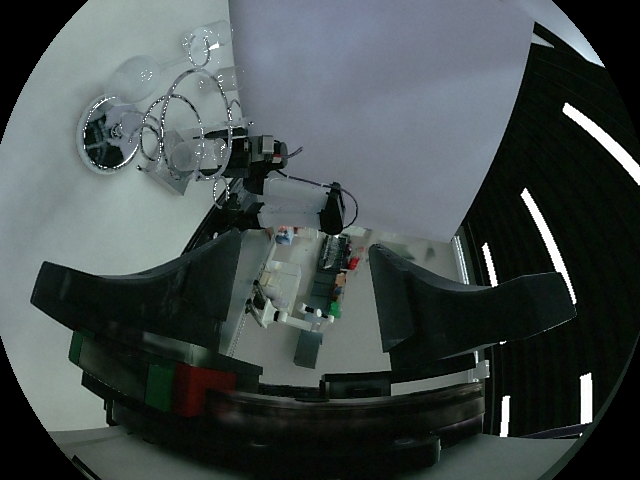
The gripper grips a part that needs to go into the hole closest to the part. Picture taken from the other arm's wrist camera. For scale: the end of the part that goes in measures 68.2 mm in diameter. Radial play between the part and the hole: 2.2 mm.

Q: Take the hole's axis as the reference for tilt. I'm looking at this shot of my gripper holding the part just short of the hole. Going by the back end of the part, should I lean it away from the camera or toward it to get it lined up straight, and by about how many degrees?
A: Away from the camera, 2.8°
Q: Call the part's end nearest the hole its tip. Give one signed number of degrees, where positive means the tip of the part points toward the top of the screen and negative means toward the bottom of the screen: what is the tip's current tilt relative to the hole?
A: -4.4
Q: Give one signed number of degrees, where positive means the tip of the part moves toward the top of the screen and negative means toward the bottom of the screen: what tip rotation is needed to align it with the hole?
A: 4.4
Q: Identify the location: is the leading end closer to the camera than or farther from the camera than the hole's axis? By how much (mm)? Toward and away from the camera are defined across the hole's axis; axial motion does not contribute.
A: Can't tell exactly from this view: somewhere between 2.0 mm farther and 17.0 mm farther. A closer look or another angle would help.
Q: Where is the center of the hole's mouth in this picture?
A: (179, 164)
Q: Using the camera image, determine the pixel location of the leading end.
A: (182, 156)
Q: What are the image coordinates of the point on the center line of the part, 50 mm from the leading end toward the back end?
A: (198, 154)
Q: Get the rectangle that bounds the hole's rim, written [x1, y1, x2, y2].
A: [168, 148, 188, 179]
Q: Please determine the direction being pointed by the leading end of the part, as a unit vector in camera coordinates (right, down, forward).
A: [-0.98, -0.09, 0.19]
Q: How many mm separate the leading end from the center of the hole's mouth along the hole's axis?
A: Hard to tell at this size: roughly 0 to 44 mm. A closer look would settle it.
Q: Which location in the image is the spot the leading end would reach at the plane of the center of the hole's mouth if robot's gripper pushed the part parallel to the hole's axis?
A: (181, 156)
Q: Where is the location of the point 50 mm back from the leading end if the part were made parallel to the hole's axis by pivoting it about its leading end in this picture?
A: (198, 156)
